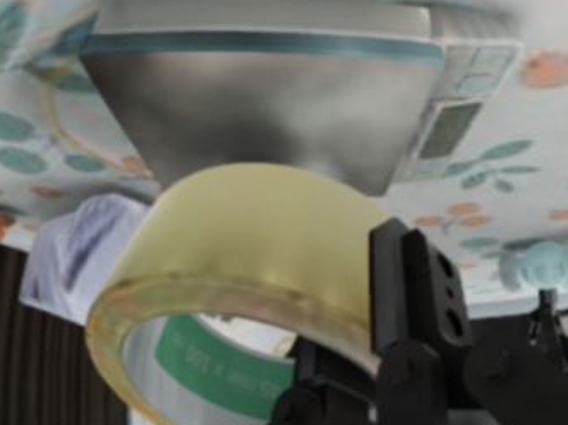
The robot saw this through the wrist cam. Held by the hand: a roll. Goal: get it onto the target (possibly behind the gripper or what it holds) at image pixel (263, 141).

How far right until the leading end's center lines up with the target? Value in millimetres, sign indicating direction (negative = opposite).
-8.5
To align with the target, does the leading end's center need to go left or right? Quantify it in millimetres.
Left, 8.5 mm
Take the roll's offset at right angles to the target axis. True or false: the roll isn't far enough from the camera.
False
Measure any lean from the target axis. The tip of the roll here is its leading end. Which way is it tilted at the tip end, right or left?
right
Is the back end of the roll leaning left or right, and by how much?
Left, 12°
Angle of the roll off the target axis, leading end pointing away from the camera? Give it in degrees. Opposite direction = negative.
32
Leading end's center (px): (280, 292)
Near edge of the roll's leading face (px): (313, 170)
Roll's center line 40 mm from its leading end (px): (253, 396)
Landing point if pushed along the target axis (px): (286, 163)
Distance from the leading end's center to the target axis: 17.7 mm
